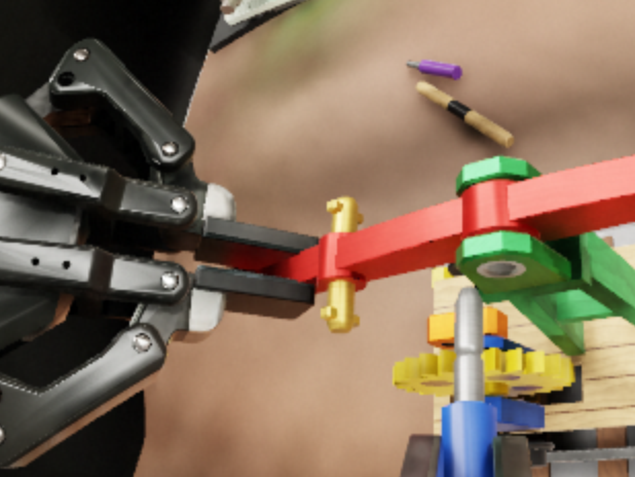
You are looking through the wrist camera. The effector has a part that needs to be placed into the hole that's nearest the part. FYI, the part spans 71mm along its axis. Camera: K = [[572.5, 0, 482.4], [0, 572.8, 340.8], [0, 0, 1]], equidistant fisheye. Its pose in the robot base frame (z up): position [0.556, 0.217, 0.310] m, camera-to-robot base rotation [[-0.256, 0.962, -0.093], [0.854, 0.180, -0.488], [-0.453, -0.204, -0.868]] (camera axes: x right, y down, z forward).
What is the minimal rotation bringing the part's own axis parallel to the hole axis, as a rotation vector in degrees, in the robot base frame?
[-4, 12, -6]
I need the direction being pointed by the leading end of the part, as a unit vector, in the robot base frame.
[-0.89, -0.40, -0.22]
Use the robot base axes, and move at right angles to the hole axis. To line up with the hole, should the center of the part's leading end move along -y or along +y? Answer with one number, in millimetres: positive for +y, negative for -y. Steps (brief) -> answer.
Move right ≈ 8.1 mm, along [-0.28, 0.85, -0.44]
Move farther from the camera ≈ -2.8 mm, along [0.13, -0.42, -0.90]
y: 8.1 × 0.85 + -2.8 × -0.42 = 8.1 mm
So: +8.1
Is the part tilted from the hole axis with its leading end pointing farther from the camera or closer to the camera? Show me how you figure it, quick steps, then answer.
If it were straight, the part would be seen about 72° from end-on
It's seen about 57° from end-on
Its rear end leans 72 - 57 = 15° closer to the camera, so its leading end points farther from the camera
So: farther
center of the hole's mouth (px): [501, 269]
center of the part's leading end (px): [469, 291]
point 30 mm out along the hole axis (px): [504, 390]
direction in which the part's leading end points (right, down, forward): [-0.01, -0.89, 0.46]
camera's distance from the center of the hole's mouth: 14.1 cm
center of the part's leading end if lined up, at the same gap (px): [501, 286]
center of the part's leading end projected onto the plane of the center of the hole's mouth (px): [468, 273]
